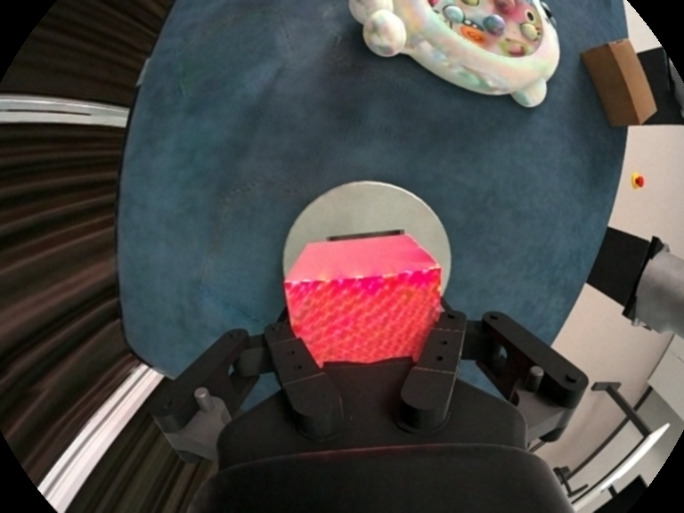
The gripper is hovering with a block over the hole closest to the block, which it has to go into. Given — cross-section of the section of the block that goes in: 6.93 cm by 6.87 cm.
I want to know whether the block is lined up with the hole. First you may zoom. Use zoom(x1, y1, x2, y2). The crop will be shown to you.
zoom(240, 200, 470, 430)
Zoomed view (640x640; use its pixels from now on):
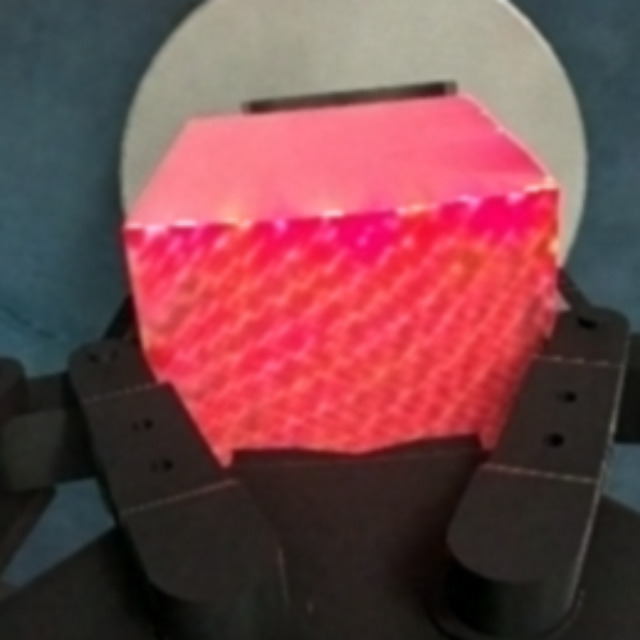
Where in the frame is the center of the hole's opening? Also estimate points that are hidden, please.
(357, 195)
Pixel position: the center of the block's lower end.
(339, 241)
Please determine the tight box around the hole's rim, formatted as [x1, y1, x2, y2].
[237, 80, 464, 299]
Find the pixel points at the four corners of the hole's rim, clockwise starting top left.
(237, 101), (457, 80), (464, 280), (264, 299)
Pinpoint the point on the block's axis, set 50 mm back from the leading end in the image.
(345, 342)
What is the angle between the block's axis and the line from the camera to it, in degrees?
22 degrees
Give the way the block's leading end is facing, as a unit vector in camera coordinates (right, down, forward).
[0.04, -0.27, 0.96]
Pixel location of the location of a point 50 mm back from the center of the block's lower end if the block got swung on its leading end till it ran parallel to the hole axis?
(346, 348)
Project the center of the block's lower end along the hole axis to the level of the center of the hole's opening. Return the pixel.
(333, 164)
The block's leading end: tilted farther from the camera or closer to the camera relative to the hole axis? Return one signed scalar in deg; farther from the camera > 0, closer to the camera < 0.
+2
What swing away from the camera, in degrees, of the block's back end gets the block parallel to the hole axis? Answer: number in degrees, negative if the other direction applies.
+2
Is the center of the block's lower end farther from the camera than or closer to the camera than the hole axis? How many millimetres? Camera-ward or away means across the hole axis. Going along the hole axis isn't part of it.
Closer, 12 mm
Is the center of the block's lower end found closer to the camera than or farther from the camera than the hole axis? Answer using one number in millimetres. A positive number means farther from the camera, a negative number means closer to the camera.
-12
